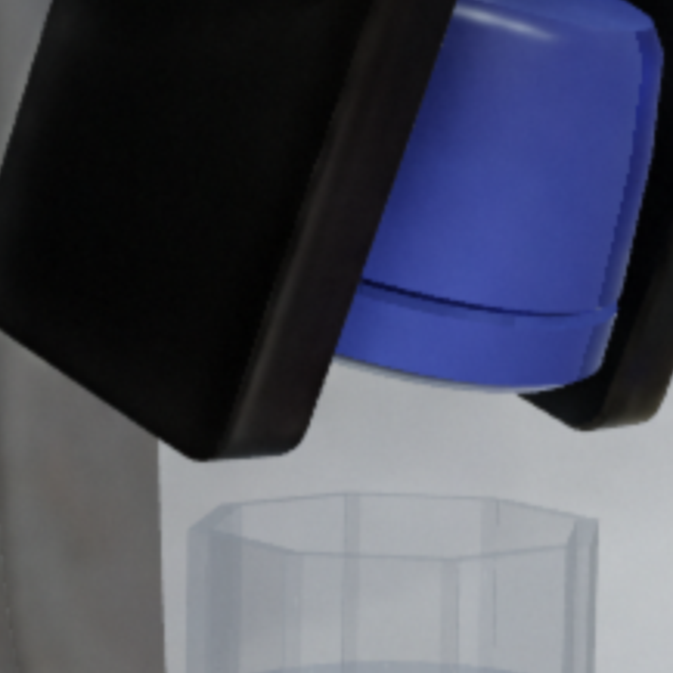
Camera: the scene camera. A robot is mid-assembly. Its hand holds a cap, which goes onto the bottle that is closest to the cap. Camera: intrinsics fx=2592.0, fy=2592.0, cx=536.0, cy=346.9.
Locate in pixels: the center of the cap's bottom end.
(350, 298)
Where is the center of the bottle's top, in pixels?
(399, 523)
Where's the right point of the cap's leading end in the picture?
(596, 367)
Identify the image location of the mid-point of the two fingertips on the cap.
(329, 373)
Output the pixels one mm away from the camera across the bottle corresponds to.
2.6
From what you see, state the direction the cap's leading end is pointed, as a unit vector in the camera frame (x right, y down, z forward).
[-0.29, 0.92, 0.26]
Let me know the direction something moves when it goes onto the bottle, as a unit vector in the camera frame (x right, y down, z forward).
[-0.03, 1.00, 0.09]
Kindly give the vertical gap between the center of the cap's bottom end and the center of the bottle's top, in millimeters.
14 mm
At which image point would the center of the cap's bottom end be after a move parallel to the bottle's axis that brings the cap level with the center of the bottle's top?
(345, 524)
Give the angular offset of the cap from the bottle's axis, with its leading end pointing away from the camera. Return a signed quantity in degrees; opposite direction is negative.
11
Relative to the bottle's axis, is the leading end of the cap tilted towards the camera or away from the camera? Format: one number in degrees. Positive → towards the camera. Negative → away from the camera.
-11
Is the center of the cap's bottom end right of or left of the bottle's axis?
Left
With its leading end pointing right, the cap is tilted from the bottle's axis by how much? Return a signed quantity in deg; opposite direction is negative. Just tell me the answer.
-15
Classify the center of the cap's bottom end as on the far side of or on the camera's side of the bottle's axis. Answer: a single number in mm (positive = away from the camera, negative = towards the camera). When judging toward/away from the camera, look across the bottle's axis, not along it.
-1
